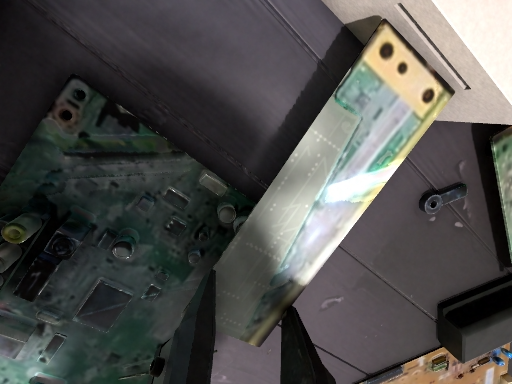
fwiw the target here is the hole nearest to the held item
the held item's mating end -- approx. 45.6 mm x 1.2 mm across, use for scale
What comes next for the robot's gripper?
Swing the held item's rear end 3.7° closer to the camera, pivoting on its leading end. Shift the held item 2.5 mm right and 4.1 mm closer to the camera. Then push it straight in.

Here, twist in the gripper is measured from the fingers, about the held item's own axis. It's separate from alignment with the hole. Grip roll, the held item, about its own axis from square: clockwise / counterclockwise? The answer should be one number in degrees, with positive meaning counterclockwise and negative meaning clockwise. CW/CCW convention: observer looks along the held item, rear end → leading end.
0.9

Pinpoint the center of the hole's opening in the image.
(435, 50)

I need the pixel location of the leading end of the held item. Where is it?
(422, 56)

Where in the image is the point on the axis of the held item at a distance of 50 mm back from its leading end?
(346, 161)

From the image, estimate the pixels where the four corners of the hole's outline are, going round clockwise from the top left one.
(393, 5), (400, 2), (471, 89), (464, 89)

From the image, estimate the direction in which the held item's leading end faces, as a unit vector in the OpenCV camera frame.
[0.55, -0.82, -0.17]

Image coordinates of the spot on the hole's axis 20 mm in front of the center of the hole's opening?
(402, 94)

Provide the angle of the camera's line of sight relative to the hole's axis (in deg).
58.7°

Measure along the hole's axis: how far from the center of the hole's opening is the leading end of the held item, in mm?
1.9 mm

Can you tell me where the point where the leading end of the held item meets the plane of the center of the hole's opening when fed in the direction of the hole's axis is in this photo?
(425, 52)

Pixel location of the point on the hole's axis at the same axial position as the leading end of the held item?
(432, 54)

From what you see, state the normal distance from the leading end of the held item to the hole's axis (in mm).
4.8 mm
